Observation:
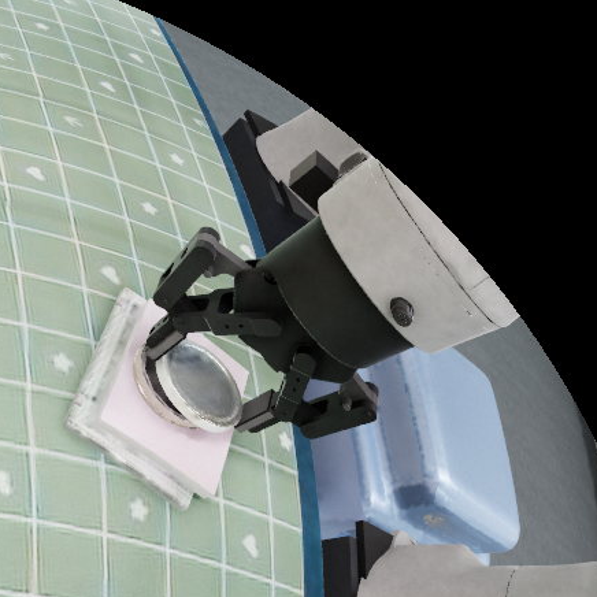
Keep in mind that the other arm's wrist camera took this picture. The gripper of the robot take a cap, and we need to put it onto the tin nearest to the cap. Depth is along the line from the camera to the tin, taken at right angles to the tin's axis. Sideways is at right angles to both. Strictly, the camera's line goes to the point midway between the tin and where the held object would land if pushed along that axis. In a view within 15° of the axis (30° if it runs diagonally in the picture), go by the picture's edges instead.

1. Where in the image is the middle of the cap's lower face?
(197, 387)
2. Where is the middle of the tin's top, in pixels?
(182, 379)
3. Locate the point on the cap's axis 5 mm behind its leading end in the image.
(201, 384)
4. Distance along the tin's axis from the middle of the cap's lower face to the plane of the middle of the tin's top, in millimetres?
4 mm
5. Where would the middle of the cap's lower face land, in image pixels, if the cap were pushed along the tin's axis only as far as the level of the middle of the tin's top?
(193, 389)
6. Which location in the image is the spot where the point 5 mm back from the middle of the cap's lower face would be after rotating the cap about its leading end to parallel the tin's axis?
(201, 384)
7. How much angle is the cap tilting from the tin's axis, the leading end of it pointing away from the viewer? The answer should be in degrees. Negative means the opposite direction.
-5.6
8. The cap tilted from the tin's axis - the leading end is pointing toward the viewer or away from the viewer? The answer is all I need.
Toward
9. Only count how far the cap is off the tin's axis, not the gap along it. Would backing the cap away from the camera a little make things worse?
Yes
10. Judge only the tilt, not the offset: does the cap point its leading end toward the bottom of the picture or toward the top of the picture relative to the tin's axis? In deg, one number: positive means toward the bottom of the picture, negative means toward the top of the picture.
1.6
